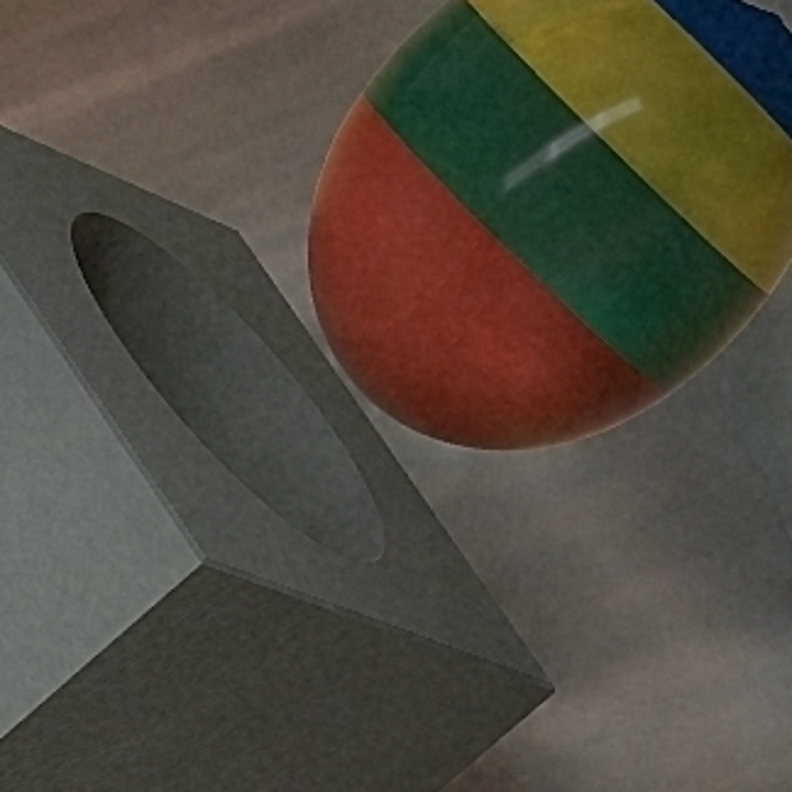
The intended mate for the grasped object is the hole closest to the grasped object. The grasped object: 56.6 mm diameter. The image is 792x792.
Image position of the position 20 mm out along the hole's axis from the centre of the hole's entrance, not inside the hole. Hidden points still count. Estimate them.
[342, 286]
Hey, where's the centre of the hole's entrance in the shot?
[228, 385]
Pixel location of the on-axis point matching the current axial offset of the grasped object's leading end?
[306, 317]
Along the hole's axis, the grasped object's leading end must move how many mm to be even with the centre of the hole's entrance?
13.8 mm
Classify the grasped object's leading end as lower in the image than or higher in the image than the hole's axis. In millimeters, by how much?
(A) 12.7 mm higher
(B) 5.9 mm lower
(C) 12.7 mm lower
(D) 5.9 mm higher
C
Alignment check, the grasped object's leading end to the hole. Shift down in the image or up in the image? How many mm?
Up, 12.7 mm
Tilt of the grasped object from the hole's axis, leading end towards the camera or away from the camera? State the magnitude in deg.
Towards, 11 degrees
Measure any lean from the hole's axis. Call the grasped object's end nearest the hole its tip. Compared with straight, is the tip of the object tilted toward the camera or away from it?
The tip is tilted 11° toward the camera.
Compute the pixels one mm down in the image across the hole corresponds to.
7.7
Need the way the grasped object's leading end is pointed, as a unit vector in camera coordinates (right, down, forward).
[-0.69, 0.72, 0.09]
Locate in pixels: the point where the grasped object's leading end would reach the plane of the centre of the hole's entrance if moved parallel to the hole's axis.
[287, 465]
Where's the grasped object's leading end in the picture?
[365, 397]
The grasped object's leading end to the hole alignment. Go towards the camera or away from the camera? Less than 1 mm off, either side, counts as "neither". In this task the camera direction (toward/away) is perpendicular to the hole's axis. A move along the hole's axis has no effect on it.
Away
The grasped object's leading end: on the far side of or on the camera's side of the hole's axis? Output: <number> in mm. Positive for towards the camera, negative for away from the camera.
4.5
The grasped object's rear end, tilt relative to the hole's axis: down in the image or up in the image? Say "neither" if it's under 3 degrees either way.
Up
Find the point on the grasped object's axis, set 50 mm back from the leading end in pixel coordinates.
[638, 116]
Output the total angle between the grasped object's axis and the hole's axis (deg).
12 degrees
